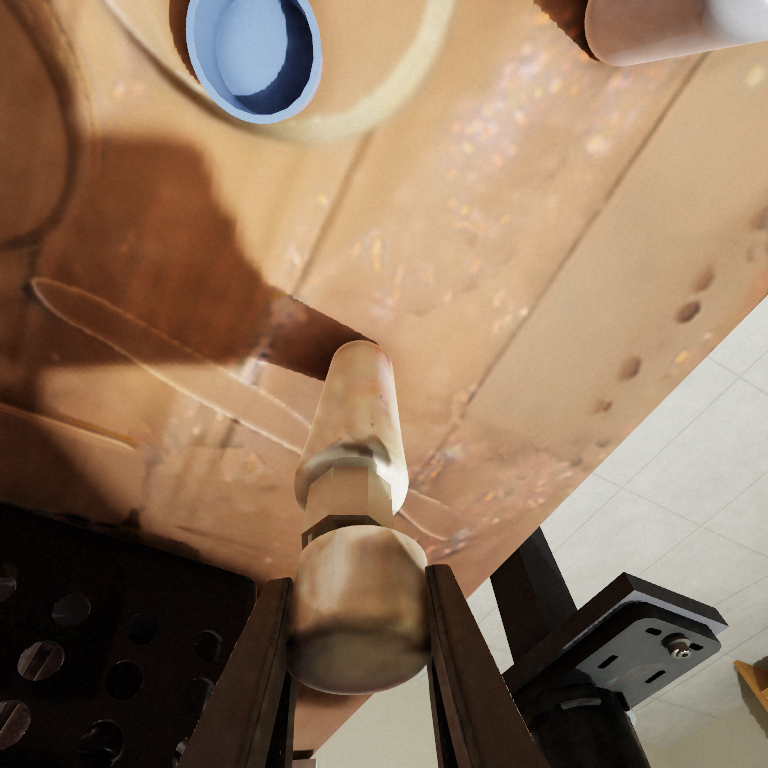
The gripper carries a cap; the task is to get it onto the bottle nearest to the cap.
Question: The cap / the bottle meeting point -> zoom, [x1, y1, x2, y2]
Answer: [240, 470, 510, 740]
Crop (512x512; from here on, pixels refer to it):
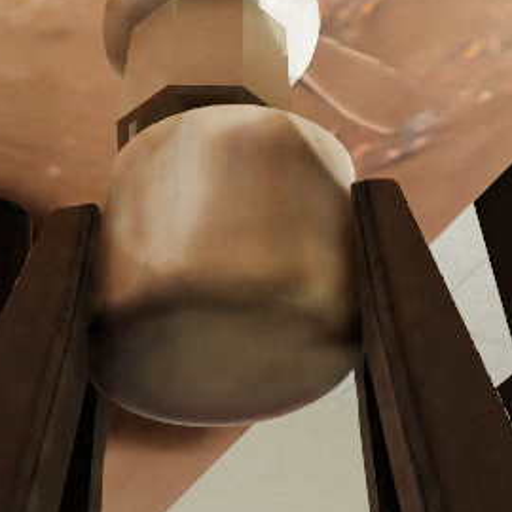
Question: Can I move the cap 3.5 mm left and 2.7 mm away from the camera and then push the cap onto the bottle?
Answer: No. Swing the cap's back end 4 degrees towards the camera, pivoting on its leading end. Then make that move, and slide it straight on.
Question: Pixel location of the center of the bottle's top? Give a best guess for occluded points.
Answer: (203, 147)
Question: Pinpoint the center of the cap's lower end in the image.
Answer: (232, 176)
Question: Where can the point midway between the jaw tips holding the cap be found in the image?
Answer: (227, 216)
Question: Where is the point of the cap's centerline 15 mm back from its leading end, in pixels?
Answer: (227, 311)
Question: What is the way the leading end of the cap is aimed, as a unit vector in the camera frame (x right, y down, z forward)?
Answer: [-0.01, -0.55, 0.83]
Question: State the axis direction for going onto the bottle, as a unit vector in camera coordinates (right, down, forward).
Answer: [-0.03, -0.49, 0.87]
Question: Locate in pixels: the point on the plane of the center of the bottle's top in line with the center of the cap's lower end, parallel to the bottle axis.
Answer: (233, 132)
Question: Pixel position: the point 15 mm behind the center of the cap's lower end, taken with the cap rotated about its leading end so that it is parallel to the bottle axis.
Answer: (230, 305)
